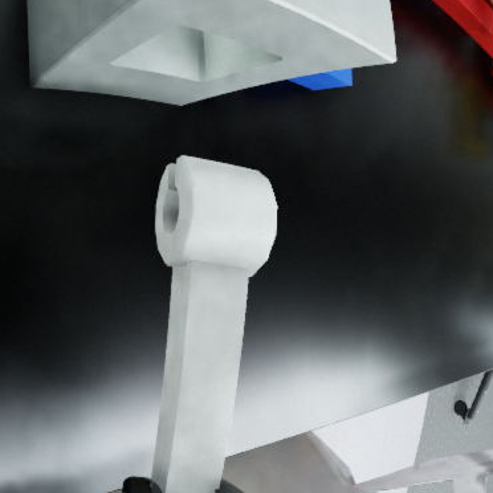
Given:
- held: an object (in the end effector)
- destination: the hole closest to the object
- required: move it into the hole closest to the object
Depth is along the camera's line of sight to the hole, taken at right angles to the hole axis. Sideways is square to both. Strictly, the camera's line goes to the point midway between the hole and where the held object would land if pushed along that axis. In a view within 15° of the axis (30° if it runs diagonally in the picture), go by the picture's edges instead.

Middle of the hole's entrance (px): (192, 57)
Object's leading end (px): (214, 166)
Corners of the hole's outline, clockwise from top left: (107, 64), (177, 24), (286, 59), (203, 82)
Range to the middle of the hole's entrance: 11.7 cm
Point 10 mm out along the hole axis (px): (194, 99)
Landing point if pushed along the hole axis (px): (212, 68)

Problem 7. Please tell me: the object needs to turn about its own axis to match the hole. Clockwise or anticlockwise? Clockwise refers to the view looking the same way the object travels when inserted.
Clockwise

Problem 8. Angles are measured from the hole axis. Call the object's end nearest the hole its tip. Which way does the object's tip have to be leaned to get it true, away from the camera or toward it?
Toward

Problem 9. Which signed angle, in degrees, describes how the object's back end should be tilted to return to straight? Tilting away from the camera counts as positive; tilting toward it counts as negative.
+8°

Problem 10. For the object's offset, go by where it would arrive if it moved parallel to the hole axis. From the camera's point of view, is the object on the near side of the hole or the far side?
The far side.

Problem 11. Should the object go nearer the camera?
Yes

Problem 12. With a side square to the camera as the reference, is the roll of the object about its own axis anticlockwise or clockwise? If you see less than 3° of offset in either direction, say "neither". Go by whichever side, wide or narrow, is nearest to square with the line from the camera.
Clockwise
